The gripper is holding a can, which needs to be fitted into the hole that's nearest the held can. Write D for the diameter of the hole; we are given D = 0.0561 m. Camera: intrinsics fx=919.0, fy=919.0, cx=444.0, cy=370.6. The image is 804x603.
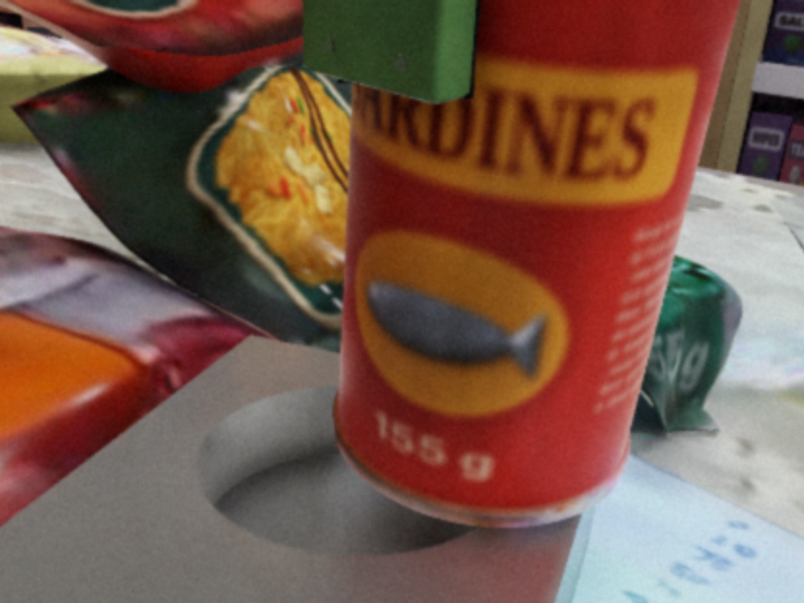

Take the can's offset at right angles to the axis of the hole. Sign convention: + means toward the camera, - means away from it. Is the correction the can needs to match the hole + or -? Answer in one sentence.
The correction is +.

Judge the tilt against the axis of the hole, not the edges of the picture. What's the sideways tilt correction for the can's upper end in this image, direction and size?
Left, 2°

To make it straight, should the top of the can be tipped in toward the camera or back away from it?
It should be tipped 7 degrees back away from the camera.

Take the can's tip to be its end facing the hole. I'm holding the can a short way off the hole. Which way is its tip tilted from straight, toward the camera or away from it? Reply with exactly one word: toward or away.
away

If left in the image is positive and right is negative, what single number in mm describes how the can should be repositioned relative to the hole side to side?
+22 mm

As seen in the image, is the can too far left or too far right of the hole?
Too far right

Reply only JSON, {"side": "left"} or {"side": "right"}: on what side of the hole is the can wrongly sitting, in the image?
{"side": "right"}
